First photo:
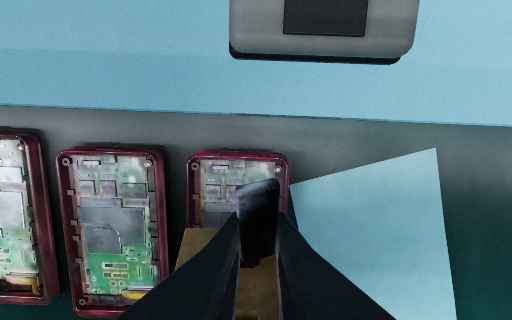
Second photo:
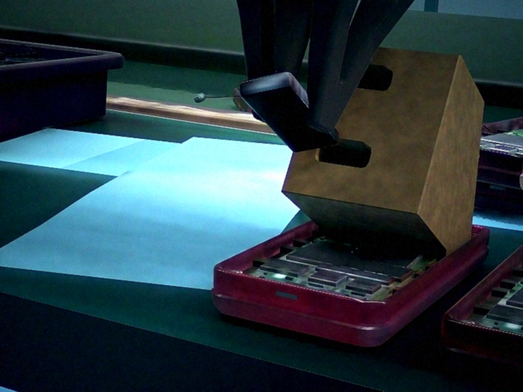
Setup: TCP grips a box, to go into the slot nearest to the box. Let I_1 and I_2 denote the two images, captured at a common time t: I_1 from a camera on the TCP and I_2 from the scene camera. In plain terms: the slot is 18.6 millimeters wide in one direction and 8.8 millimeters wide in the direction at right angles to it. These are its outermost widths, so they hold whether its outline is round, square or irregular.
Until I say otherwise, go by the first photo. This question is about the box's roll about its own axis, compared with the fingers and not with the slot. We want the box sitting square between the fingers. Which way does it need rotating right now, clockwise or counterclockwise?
It needs rotating clockwise, by 19°.

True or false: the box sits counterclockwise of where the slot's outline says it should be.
True.

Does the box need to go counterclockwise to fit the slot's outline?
No

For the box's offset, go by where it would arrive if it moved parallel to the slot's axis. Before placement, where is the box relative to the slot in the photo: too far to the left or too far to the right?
It's too far to the right.

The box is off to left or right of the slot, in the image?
Right

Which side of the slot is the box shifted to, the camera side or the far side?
The camera side, 0.8 mm.

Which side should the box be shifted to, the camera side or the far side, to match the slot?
The far side, 0.8 mm.
